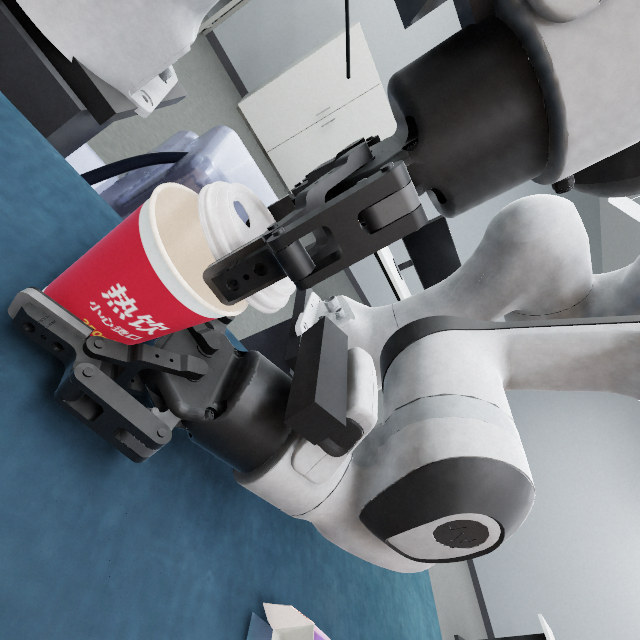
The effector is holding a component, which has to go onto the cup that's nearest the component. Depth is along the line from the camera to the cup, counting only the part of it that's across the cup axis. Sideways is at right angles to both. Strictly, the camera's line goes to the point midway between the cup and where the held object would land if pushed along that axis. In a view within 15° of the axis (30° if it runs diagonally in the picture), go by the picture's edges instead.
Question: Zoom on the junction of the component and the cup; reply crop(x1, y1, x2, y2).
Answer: crop(80, 170, 320, 410)
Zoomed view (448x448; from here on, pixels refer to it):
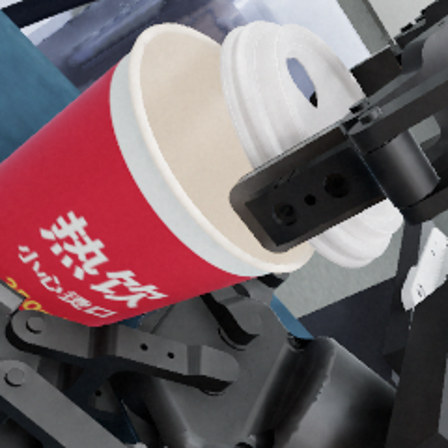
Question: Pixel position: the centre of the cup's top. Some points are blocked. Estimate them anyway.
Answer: (241, 148)
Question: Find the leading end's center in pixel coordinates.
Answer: (310, 149)
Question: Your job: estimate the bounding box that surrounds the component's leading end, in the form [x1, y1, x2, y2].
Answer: [220, 27, 378, 267]
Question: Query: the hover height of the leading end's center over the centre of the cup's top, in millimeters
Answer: 11.1
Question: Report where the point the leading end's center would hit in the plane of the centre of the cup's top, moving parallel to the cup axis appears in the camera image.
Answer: (282, 163)
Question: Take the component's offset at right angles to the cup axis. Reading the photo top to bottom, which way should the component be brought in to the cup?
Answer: Toward the top
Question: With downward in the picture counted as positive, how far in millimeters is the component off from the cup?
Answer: +9.9 mm
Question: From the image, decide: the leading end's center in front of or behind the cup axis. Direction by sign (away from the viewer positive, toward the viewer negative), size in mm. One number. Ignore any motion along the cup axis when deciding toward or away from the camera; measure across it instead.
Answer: 18.6
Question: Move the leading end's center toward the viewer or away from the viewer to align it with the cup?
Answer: toward
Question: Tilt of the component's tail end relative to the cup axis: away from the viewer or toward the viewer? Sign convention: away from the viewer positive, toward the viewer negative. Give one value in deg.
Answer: 1
